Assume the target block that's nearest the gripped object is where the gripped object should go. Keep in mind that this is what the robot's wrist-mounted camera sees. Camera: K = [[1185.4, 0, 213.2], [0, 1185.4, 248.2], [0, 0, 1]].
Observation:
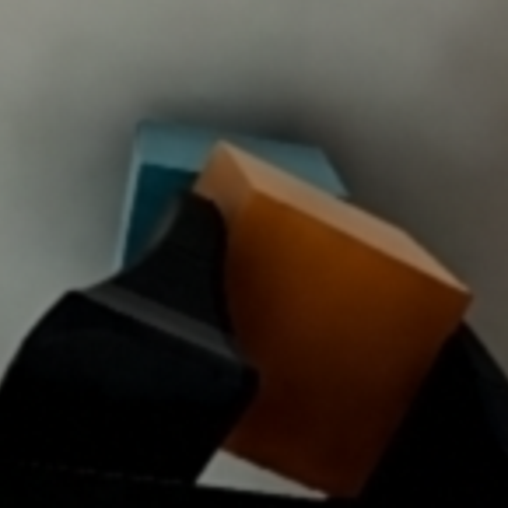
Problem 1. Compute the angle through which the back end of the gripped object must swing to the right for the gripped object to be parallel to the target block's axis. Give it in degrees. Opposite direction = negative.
-4.2
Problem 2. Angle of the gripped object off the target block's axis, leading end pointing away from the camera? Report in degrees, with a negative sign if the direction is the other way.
1.6
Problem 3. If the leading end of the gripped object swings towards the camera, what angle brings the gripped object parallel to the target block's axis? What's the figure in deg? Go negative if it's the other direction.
1.6
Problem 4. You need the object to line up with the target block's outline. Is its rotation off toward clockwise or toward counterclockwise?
It's off toward clockwise.
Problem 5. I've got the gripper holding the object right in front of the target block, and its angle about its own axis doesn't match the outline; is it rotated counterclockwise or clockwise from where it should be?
It's rotated 16.8° clockwise from where it should be.
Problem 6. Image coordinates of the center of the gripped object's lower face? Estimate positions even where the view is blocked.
(263, 279)
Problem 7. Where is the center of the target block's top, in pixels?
(225, 281)
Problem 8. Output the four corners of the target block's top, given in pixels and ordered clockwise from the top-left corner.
(139, 161), (353, 199), (306, 393), (102, 361)
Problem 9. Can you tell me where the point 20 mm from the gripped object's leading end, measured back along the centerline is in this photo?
(282, 313)
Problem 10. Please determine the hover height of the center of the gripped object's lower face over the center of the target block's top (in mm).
3.1
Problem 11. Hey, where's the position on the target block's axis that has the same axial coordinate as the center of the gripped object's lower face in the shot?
(227, 287)
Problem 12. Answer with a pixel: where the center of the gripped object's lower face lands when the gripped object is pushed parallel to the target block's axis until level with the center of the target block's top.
(261, 274)
